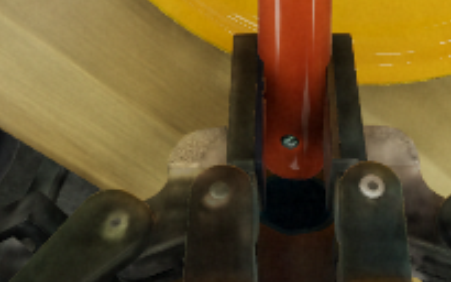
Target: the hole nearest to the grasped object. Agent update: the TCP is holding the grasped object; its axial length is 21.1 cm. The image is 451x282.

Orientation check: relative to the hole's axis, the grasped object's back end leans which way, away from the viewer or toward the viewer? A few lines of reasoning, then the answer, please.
If it were straight, the grasped object would be seen about 35° from end-on
It's seen about 45° from end-on
Its back end leans 45 - 35 = 10° away from the viewer, so its leading end points toward the viewer
So: Away
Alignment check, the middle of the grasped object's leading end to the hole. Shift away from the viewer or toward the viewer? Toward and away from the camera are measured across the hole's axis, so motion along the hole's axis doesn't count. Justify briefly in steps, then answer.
Leading end at (294, 172), hole at (294, 202)
Gap along the axis ≈ 2.6 mm
Pushed straight in, it lands at (294, 177)
Its miss has a component of 24.4 px away from the viewer
Scale that way ≈ 3.16 px/mm
Offset = 24.4 / 3.16 = 7.7 mm
So: Toward
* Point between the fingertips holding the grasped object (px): (293, 59)
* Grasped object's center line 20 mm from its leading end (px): (294, 115)
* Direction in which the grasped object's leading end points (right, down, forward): [-0.02, 0.78, 0.62]
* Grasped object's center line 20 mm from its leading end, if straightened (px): (293, 125)
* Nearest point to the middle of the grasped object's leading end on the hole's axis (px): (294, 196)
